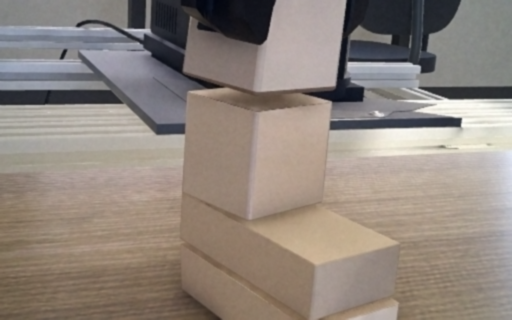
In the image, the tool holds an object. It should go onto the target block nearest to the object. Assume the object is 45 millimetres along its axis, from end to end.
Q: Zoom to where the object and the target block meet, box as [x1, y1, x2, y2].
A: [90, 0, 360, 270]
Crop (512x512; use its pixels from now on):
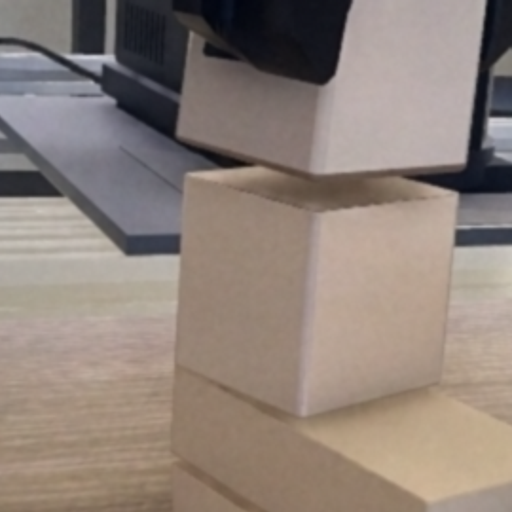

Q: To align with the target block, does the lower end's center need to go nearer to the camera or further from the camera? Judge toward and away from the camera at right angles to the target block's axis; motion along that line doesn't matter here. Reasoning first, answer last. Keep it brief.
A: Lower end at (319, 156), target block at (323, 182)
Gap along the axis ≈ 4.8 mm
Pushed straight on, it lands at (317, 189)
Its miss has a component of 7.2 px nearer to the camera
Scale that way ≈ 1.33 px/mm
Offset = 7.2 / 1.33 = 5.4 mm
=> further

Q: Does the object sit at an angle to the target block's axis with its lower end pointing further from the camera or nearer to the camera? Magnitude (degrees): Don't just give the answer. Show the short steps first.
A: Lower end at (319, 156)
10 mm back along its center line: (326, 87)
If it were straight, that would be at (324, 86)
The difference has a component of 0.1 px nearer to the camera
At about 0.91 px/mm, that's 0.1 / 0.91 = 0.1 mm
Its top leans asin(0.1 / 10) = 1° that way, so its lower end points further from the camera
=> further, 1°
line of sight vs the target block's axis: 79°
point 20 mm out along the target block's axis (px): (333, 46)
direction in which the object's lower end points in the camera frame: [-0.10, 0.96, 0.28]
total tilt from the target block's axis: 2°
